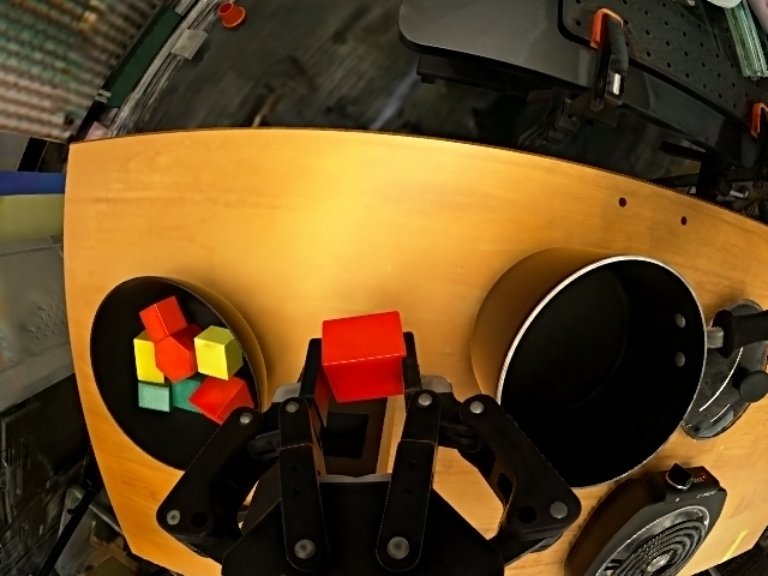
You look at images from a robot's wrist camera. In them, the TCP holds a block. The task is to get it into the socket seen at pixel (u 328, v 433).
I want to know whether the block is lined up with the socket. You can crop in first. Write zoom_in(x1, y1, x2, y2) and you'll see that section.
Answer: zoom_in(150, 246, 480, 576)
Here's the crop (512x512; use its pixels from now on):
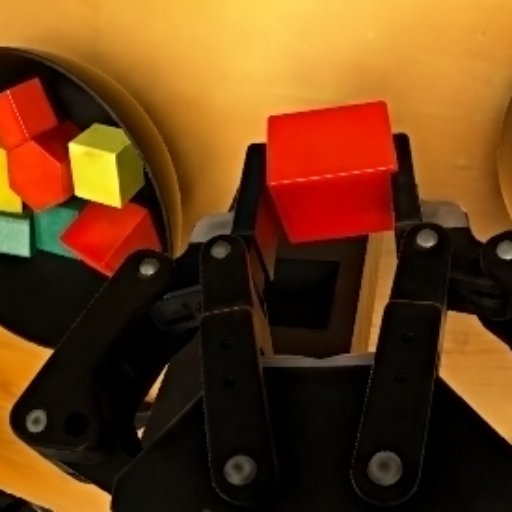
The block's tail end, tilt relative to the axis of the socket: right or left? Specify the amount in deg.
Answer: 3° left
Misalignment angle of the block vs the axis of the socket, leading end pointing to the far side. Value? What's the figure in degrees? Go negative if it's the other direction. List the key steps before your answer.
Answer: Leading end at (342, 204)
30 mm back along its center line: (330, 151)
If it were straight, that would be at (330, 134)
The difference has a component of 14.5 px to the near side
At about 2.13 px/mm, that's 14.5 / 2.13 = 6.8 mm
Its tail end leans asin(6.8 / 30) = 13° that way, so its leading end points to the far side
Answer: 13
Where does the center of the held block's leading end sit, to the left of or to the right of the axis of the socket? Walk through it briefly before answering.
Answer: Leading end at (342, 204), socket at (277, 290)
Gap along the axis ≈ 30.8 mm
Pushed straight in, it lands at (353, 263)
Its miss has a component of 80.5 px right
Scale that way ≈ 2.76 px/mm
Offset = 80.5 / 2.76 = 29.2 mm
Answer: right
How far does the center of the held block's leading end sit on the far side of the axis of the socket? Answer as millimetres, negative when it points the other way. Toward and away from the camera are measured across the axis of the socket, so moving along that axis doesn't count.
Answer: 4.0
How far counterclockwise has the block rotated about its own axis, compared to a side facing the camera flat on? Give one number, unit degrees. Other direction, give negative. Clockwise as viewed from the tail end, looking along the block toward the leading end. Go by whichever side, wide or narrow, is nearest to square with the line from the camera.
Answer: -6
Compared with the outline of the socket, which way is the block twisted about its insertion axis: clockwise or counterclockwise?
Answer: It's twisted counterclockwise.
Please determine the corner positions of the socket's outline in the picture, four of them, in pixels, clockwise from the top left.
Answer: (235, 254), (340, 261), (327, 330), (212, 318)
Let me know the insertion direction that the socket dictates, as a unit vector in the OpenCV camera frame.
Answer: [0.10, 0.85, 0.52]
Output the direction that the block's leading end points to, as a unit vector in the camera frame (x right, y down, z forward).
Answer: [0.09, 0.71, 0.70]
